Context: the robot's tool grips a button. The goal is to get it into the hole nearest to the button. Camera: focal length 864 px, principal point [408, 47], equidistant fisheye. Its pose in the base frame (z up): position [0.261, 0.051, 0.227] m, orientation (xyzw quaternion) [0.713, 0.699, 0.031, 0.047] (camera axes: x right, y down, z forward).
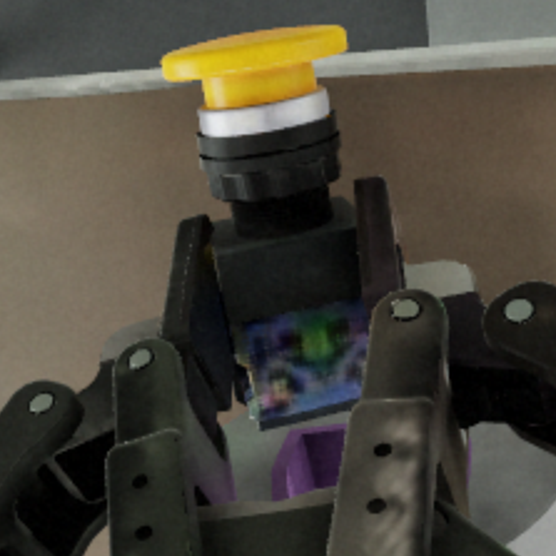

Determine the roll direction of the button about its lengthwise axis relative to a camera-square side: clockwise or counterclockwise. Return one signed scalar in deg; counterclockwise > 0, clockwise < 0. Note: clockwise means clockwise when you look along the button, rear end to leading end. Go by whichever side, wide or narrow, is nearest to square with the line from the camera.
7
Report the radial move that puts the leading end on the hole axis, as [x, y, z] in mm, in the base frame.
[-1.1, 7.8, -1.4]
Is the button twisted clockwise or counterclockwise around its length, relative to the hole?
counterclockwise
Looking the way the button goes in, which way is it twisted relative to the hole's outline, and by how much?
Counterclockwise, 16°
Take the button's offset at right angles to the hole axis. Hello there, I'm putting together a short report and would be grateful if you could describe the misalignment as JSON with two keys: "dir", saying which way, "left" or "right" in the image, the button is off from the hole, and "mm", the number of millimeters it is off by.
{"dir": "left", "mm": 8.0}
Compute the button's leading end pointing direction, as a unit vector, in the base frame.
[0.99, 0.13, 0.03]
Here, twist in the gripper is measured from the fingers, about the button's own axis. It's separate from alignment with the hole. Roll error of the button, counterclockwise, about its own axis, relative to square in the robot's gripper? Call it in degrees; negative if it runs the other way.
17
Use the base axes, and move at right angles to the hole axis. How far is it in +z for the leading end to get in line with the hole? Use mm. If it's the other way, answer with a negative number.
-1.4
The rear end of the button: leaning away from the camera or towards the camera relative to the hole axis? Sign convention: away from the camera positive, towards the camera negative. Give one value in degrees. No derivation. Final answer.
1
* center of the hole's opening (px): [370, 458]
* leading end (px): [317, 388]
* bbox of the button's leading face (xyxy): [233, 347, 411, 434]
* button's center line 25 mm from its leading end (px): [296, 284]
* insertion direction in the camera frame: [0.16, 0.98, 0.10]
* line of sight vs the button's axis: 64 deg
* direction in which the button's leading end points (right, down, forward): [0.15, 0.99, 0.08]
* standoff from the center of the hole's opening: 20.8 mm
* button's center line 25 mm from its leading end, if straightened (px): [294, 285]
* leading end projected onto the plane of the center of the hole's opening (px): [336, 465]
